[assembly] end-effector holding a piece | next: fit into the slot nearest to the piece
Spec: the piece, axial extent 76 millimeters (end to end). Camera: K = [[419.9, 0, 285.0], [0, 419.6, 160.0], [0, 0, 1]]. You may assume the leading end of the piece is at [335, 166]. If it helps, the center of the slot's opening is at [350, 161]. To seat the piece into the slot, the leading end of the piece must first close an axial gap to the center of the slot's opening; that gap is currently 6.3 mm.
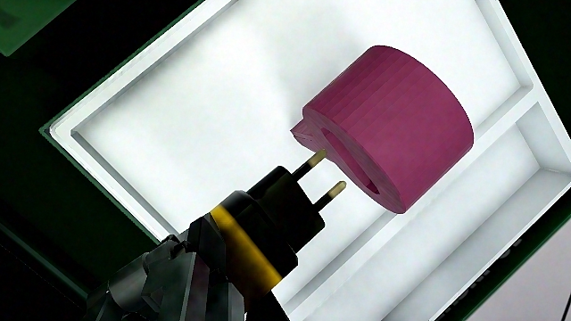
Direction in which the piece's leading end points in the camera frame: [0.75, -0.63, 0.22]
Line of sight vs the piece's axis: 73.0 degrees
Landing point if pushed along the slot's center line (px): [346, 157]
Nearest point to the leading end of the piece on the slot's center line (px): [339, 171]

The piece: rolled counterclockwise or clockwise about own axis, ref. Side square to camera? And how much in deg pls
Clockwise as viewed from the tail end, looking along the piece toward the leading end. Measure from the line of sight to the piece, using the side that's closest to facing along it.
Clockwise, 29.7 degrees

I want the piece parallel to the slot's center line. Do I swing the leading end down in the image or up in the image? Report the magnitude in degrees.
Up, 1.4 degrees

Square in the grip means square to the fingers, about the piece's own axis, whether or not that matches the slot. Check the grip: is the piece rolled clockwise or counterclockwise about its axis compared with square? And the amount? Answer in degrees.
Clockwise, 5.8 degrees

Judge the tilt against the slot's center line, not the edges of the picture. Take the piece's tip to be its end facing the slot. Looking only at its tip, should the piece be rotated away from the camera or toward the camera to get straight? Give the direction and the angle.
Toward the camera, 7.1°

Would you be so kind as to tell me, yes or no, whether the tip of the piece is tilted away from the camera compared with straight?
Yes

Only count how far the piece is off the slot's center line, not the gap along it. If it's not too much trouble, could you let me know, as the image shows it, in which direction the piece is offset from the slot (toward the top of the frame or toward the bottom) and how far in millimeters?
Toward the top of the frame, 2.6 mm
